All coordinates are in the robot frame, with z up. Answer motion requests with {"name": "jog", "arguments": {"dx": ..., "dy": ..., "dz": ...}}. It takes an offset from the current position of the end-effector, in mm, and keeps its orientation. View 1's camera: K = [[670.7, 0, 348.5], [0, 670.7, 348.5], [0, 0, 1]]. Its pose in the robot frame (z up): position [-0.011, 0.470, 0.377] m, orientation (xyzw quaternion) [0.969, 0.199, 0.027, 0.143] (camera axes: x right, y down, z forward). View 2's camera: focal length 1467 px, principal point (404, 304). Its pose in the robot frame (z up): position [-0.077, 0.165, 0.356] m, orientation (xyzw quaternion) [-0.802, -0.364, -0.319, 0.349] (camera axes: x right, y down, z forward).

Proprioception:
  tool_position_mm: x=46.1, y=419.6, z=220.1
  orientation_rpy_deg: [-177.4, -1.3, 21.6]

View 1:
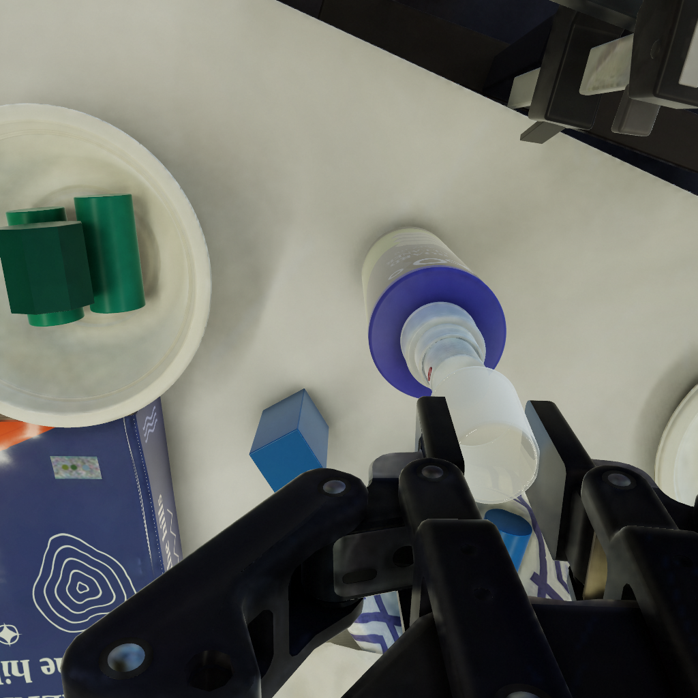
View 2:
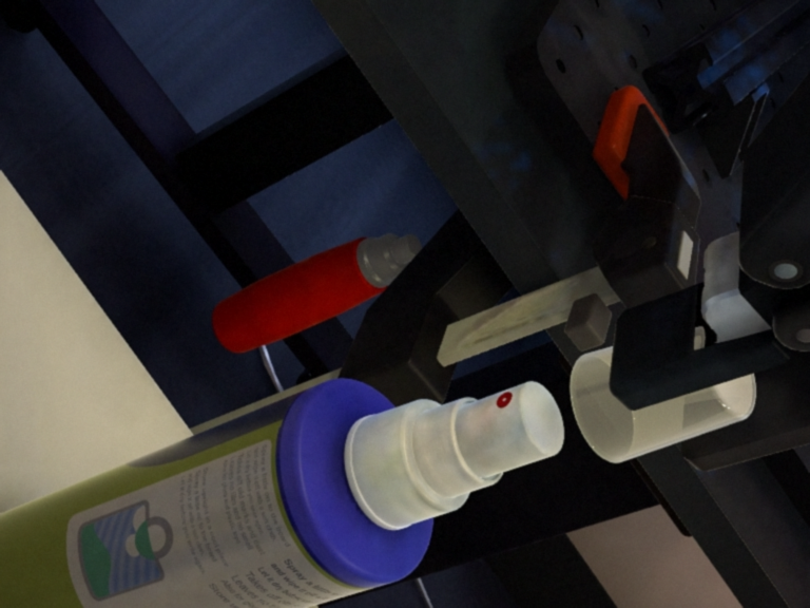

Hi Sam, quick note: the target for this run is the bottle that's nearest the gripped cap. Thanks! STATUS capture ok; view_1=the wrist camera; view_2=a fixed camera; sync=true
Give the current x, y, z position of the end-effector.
x=46.1, y=419.6, z=220.1
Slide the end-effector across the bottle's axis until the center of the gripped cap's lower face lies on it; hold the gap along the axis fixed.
{"name": "jog", "arguments": {"dx": -1.9, "dy": 1.2, "dz": 0.0}}
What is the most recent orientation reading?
[-177.4, -1.3, 21.6]
